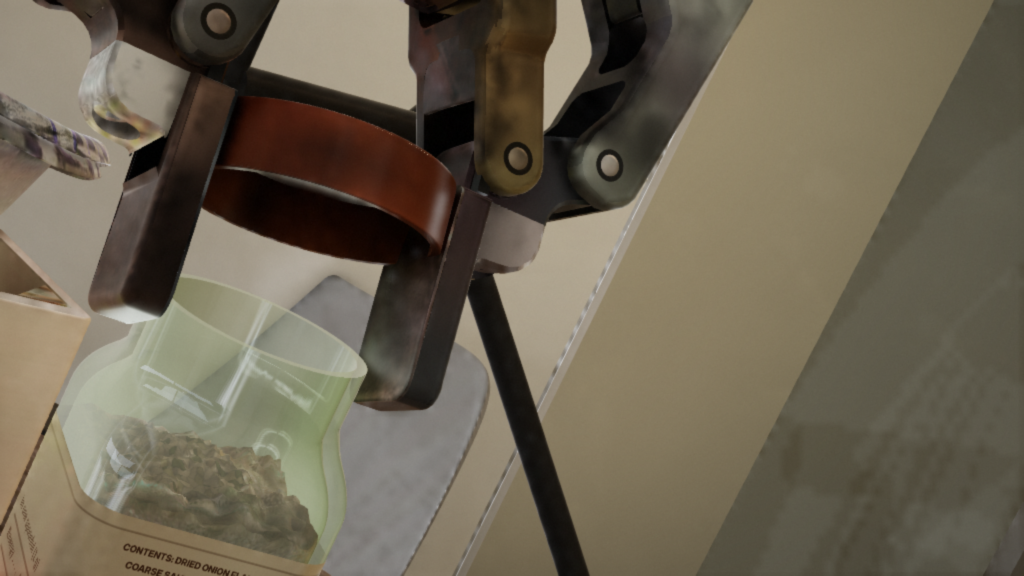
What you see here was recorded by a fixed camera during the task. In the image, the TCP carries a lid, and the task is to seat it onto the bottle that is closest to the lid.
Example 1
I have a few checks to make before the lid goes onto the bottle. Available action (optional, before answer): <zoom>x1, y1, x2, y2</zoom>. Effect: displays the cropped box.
<zoom>30, 0, 520, 490</zoom>
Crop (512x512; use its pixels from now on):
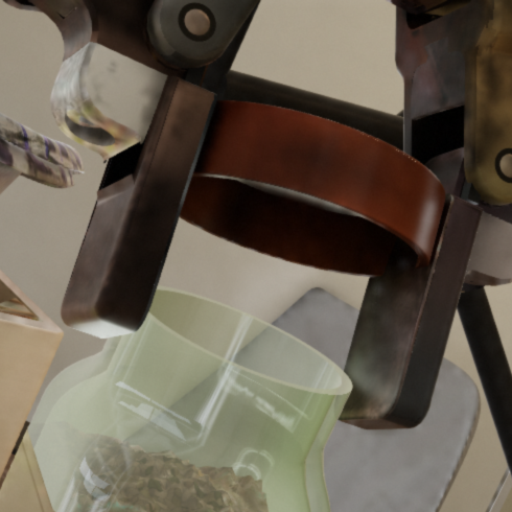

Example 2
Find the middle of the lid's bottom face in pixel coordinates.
[289, 228]

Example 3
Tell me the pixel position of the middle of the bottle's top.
[242, 338]

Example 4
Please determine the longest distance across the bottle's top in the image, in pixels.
244 px

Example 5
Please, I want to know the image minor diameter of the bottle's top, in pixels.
54 px

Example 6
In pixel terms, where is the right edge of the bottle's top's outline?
[353, 387]

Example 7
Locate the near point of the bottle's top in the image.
[230, 364]

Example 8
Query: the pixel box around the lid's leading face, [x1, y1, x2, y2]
[150, 172, 428, 278]

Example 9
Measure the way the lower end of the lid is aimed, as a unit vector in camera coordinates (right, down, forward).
[-0.24, 0.94, -0.24]

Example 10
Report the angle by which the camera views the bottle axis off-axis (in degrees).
77 degrees

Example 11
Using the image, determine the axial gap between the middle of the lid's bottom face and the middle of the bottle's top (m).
0.0192 m

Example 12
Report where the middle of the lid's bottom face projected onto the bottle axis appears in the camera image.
[292, 230]

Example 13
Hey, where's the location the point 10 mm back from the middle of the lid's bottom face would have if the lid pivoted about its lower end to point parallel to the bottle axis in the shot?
[316, 171]

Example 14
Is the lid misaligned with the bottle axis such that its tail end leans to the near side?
no

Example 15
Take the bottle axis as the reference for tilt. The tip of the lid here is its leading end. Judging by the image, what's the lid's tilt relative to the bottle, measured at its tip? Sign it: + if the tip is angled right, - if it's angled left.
8°
